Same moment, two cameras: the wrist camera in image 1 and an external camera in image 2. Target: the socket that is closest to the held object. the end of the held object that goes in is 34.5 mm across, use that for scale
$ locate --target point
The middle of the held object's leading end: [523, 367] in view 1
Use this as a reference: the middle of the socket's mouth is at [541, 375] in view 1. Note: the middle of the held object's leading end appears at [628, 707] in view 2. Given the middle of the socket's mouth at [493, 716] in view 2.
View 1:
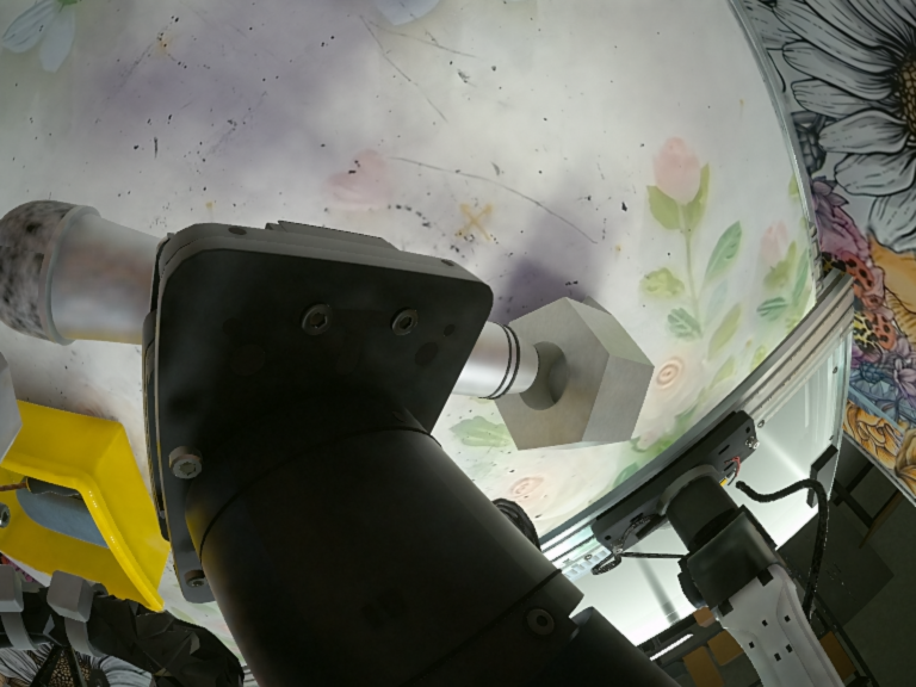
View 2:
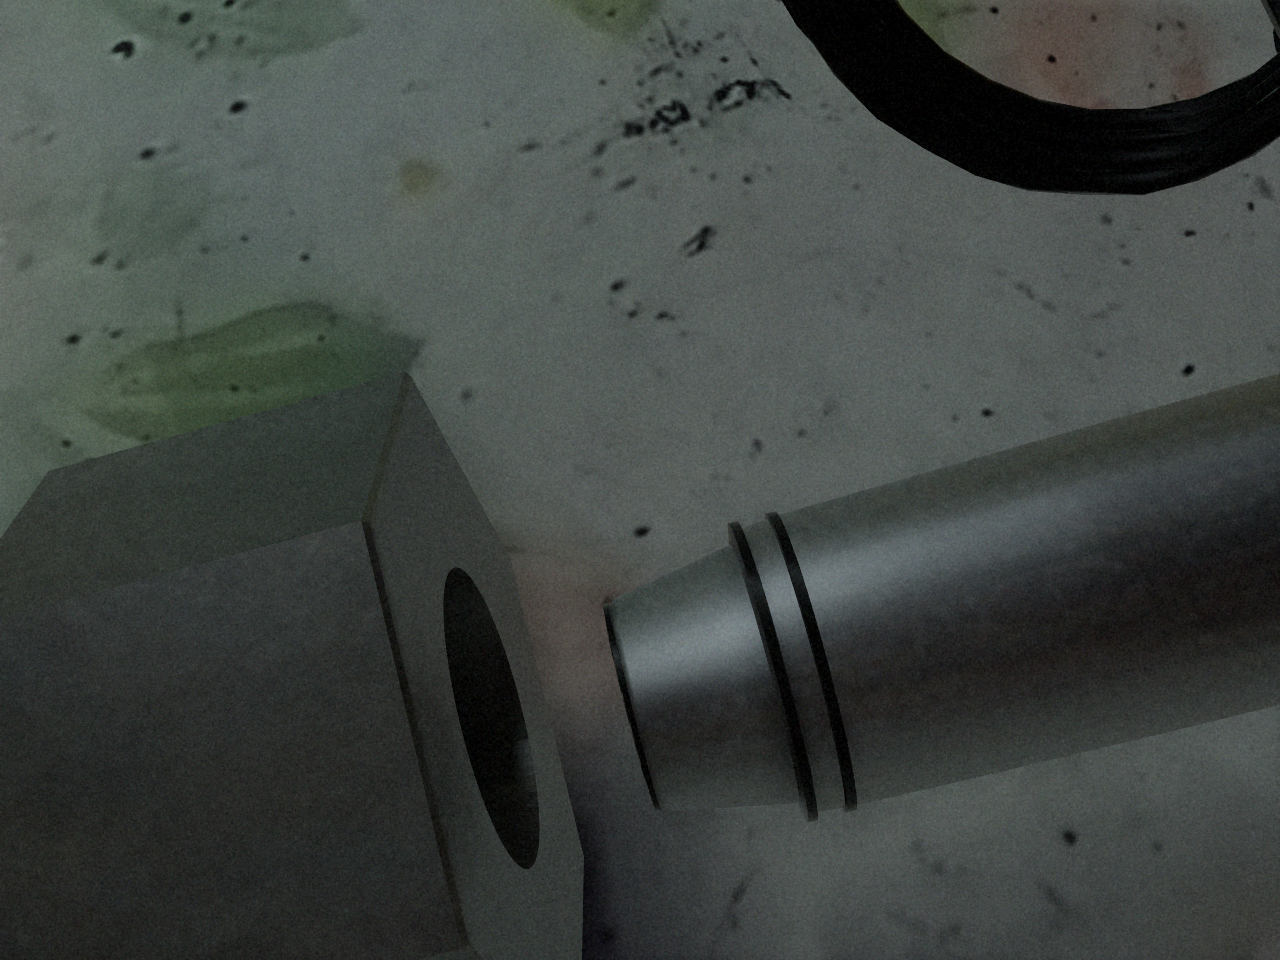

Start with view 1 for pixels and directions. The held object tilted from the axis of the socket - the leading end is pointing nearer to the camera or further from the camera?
Nearer

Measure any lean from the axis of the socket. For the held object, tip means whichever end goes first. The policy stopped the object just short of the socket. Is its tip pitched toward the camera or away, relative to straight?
Its tip is pitched toward the camera.

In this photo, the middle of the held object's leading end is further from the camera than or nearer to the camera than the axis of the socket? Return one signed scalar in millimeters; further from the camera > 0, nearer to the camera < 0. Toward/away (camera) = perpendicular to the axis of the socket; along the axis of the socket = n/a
-2.2

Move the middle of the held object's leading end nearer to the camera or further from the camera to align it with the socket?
Further

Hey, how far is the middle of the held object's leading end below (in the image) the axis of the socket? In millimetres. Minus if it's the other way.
-2.6

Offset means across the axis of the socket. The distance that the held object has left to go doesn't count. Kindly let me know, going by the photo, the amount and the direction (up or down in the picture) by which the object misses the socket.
Up, 2.6 mm

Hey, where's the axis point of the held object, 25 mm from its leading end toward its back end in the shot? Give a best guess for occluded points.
[480, 358]

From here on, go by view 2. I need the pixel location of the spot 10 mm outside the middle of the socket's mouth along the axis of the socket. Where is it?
[577, 694]

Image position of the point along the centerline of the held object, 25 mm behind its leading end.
[842, 651]

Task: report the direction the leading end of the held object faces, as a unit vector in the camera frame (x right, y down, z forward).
[-0.97, 0.25, 0.00]

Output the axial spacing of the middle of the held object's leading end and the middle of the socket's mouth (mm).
15.5

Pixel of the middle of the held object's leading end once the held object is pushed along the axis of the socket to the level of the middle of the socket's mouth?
[496, 741]

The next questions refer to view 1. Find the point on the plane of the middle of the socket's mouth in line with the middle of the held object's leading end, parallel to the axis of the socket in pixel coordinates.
[545, 371]

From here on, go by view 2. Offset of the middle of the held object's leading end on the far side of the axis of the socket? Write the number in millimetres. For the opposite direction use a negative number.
-1.8

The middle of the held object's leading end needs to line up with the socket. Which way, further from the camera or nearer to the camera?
Further
